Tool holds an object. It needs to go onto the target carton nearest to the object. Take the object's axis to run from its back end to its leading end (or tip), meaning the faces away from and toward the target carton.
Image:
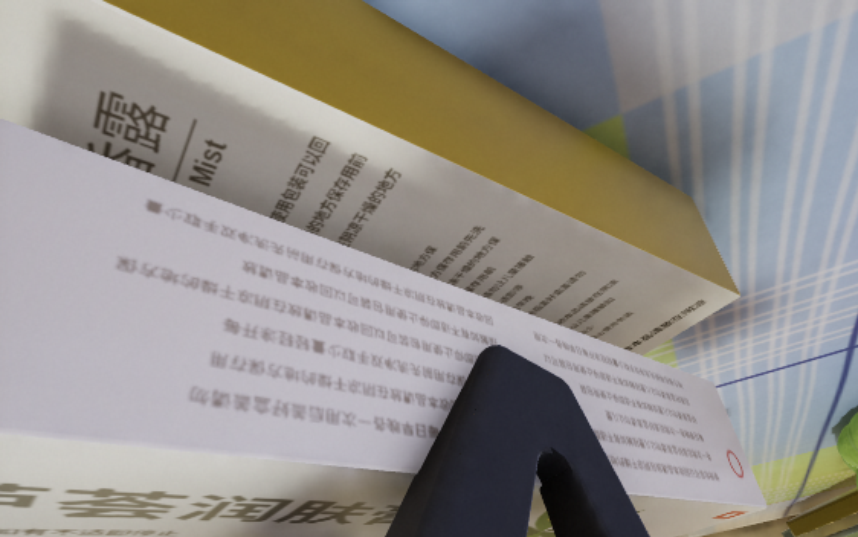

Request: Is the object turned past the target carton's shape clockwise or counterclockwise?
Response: clockwise

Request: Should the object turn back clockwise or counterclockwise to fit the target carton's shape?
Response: counterclockwise

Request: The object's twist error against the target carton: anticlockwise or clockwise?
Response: The twist error is clockwise.

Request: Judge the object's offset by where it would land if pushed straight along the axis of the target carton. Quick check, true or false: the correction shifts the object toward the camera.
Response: False

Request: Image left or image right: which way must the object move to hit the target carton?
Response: Image left

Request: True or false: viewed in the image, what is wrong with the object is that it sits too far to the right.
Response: True

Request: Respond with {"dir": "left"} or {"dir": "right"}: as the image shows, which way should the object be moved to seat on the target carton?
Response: {"dir": "left"}
